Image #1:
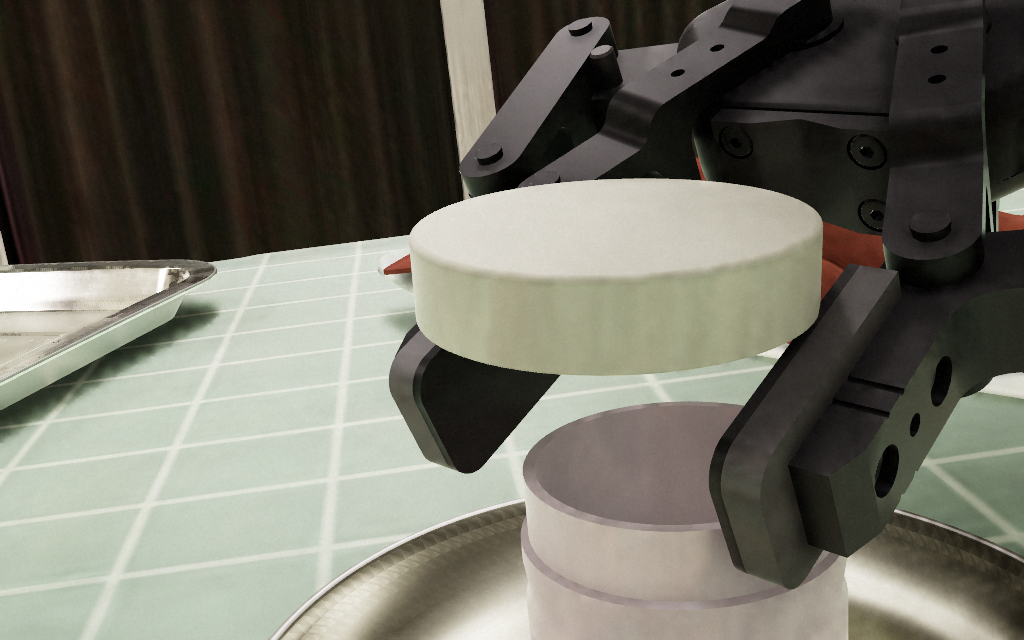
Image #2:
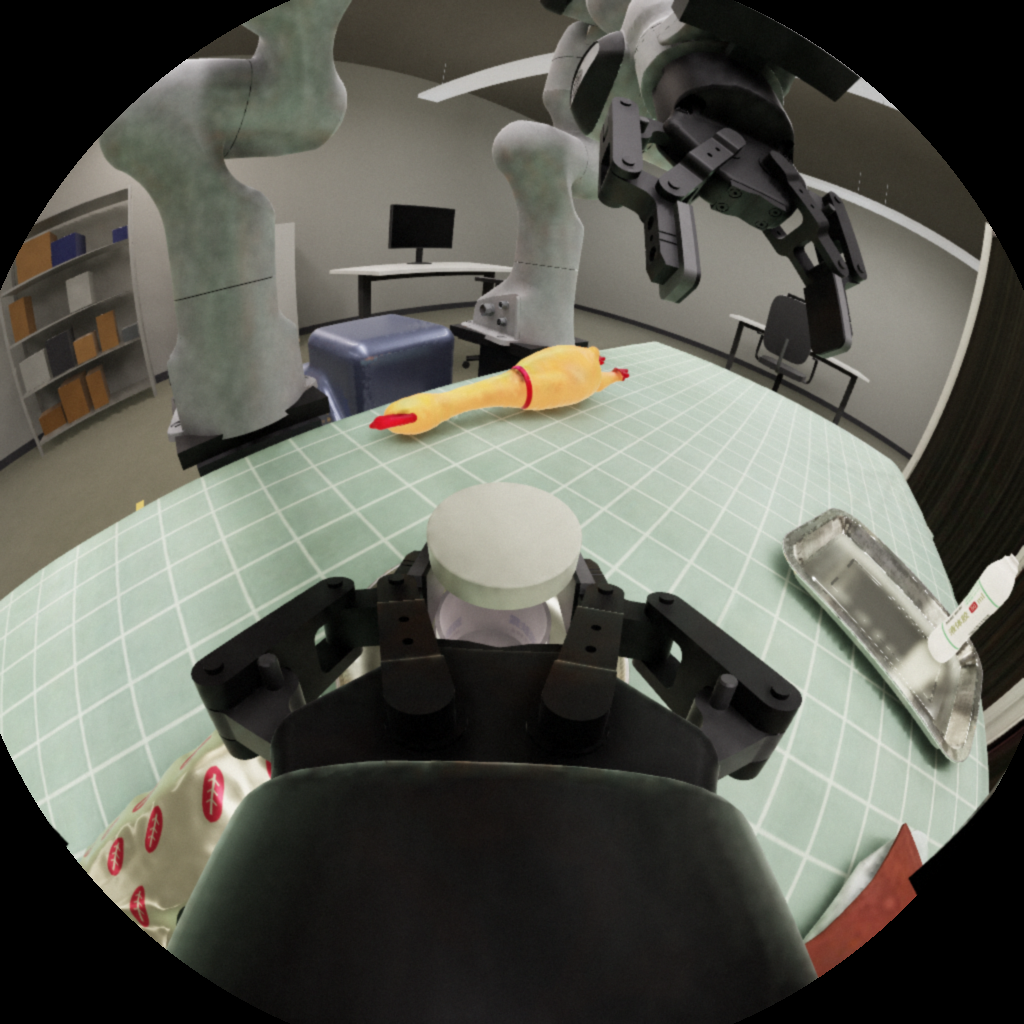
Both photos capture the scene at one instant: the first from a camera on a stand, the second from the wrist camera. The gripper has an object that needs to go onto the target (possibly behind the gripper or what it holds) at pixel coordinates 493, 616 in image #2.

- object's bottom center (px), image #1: (614,303)
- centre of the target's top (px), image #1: (676,456)
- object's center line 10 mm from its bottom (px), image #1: (612,229)
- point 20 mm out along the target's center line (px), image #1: (668,325)
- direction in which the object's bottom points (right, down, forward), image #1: [0.06, 0.95, 0.32]
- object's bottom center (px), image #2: (503,550)
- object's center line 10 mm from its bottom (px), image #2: (504,529)
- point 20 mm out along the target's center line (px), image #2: (497,583)
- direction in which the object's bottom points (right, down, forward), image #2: [-0.05, 0.77, 0.63]
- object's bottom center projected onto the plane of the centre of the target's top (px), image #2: (497,595)
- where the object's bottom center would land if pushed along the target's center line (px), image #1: (628,481)
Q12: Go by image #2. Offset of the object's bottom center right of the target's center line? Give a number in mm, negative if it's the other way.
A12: +0.5
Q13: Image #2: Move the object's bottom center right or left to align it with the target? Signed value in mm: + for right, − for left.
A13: -0.5
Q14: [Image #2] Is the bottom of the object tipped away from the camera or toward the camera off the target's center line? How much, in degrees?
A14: 0.4° away
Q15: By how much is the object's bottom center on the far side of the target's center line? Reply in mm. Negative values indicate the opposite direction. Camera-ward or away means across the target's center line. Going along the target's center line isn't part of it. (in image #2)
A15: +10.4
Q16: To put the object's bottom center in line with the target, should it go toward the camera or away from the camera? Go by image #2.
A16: toward
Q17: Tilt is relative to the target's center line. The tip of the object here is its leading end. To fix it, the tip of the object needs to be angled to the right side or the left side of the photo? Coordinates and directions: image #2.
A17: It needs to be angled to the left side.
